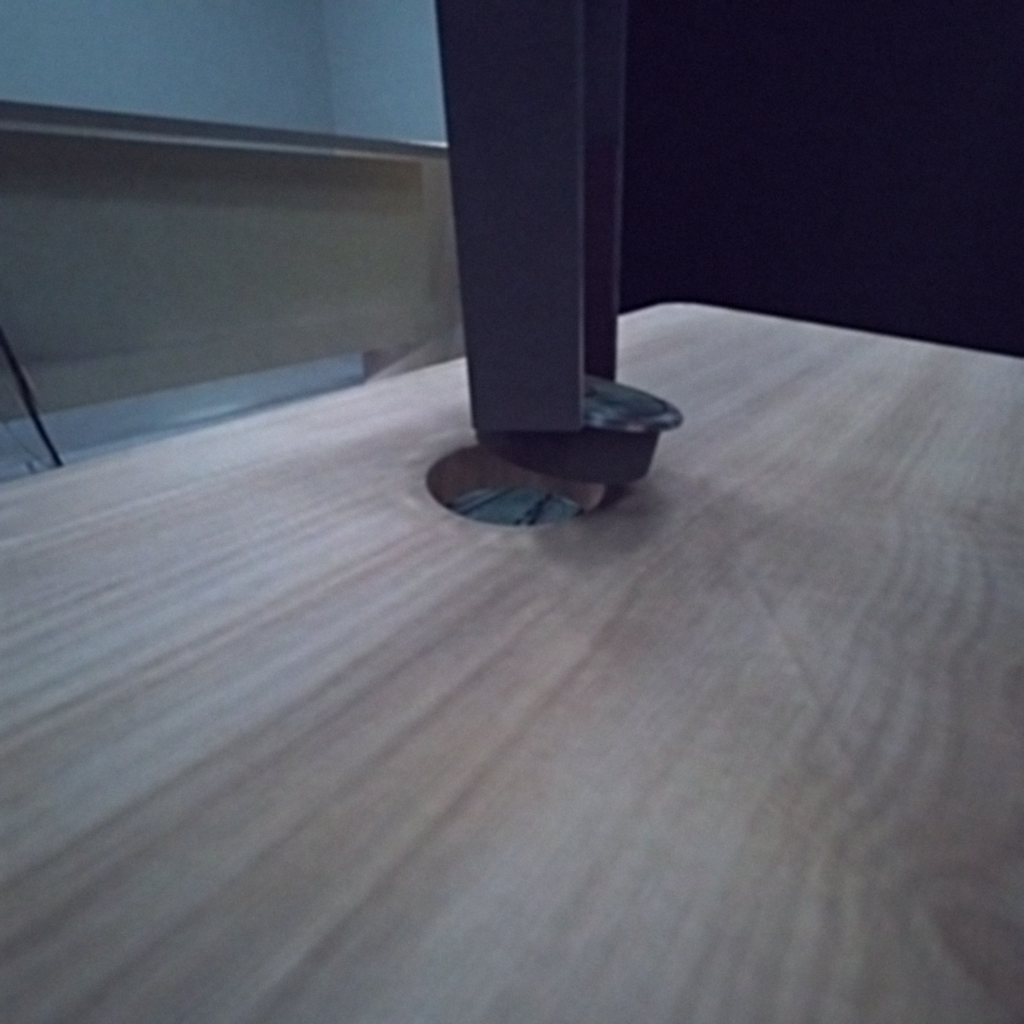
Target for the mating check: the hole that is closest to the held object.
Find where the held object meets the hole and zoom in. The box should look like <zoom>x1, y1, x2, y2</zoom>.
<zoom>240, 250, 700, 710</zoom>
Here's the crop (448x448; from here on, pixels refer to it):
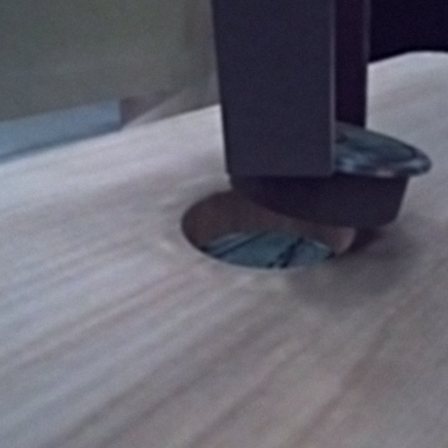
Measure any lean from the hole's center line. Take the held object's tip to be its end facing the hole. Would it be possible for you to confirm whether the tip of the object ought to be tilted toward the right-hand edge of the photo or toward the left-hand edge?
It ought to be tilted toward the right-hand edge.
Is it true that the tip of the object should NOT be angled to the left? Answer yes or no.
yes
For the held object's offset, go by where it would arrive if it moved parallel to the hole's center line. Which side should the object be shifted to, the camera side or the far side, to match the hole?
The far side, 2.0 mm.
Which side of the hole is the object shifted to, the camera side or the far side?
The camera side, 2.0 mm.
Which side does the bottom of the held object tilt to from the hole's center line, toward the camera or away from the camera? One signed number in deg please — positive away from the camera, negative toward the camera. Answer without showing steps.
-8
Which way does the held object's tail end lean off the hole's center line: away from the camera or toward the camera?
Away
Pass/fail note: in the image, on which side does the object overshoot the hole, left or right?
Right
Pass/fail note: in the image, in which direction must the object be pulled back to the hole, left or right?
Left
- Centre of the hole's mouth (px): [268, 220]
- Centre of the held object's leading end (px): [313, 194]
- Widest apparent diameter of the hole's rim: 172 px
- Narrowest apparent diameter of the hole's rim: 81 px
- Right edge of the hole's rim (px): [355, 225]
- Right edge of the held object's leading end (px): [397, 210]
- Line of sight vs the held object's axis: 73°
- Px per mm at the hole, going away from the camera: 1.8
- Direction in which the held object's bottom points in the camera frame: [-0.18, 0.89, 0.41]
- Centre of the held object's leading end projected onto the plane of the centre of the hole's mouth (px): [310, 227]
